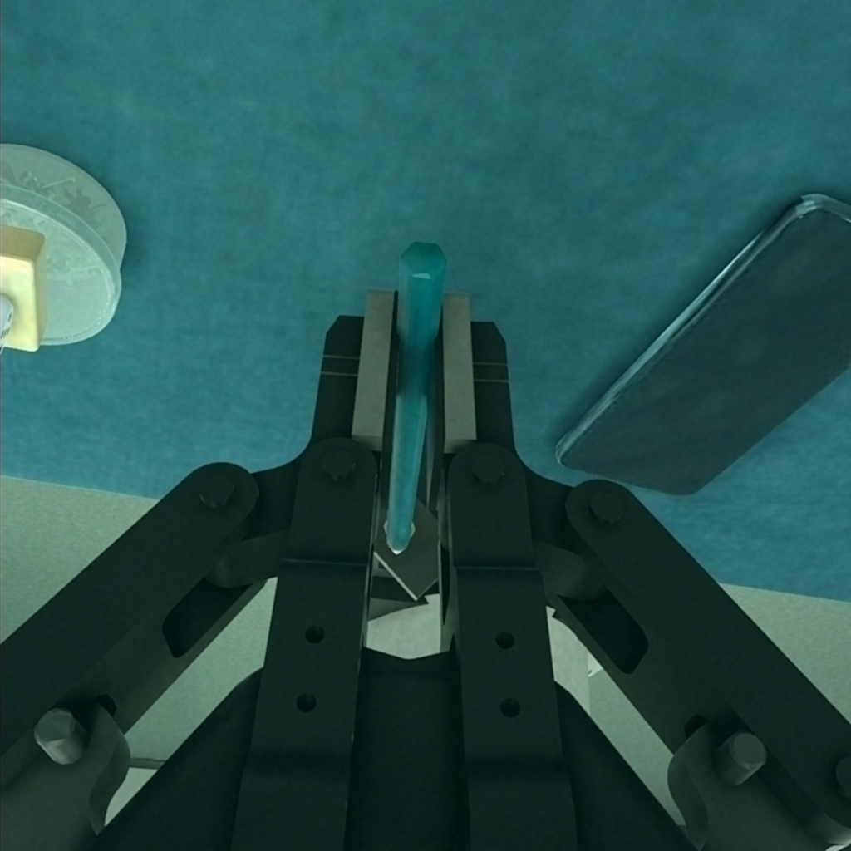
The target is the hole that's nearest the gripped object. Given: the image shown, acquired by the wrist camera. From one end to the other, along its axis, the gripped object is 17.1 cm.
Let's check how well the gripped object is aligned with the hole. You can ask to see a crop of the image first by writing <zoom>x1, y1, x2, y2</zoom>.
<zoom>330, 490, 470, 630</zoom>
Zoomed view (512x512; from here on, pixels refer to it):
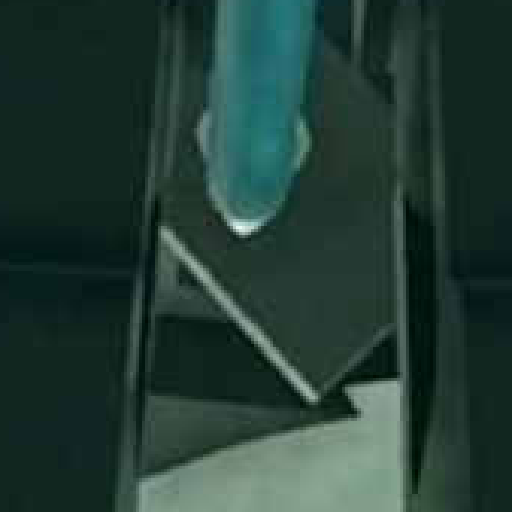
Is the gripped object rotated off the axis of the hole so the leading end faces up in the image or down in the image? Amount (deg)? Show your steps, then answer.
Leading end at (243, 232)
50 mm back along its center line: (259, 58)
If it were straight, that would be at (243, 186)
The difference has a component of 129.8 px up in the image
At about 13.02 px/mm, that's 129.8 / 13.02 = 10.0 mm
Its back end leans asin(10.0 / 50) = 12° that way, so its leading end points down in the image
Answer: down, 12 degrees
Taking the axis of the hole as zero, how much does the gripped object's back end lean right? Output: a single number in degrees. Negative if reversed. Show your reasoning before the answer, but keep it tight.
Leading end at (243, 232)
50 mm back along its center line: (259, 58)
If it were straight, that would be at (243, 186)
The difference has a component of 15.9 px right
At about 12.94 px/mm, that's 15.9 / 12.94 = 1.2 mm
Its back end leans asin(1.2 / 50) = 1° that way, so its leading end points left
Answer: 1
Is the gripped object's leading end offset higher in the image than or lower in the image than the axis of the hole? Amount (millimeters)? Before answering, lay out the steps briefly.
Leading end at (243, 232), hole at (253, 137)
Gap along the axis ≈ 2.8 mm
Pushed straight in, it lands at (243, 234)
Its miss has a component of 96.9 px down in the image
Scale that way ≈ 10.81 px/mm
Offset = 96.9 / 10.81 = 9.0 mm
Answer: lower, 9.0 mm
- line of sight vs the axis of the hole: 6 degrees
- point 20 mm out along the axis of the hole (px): (254, 114)
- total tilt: 12 degrees
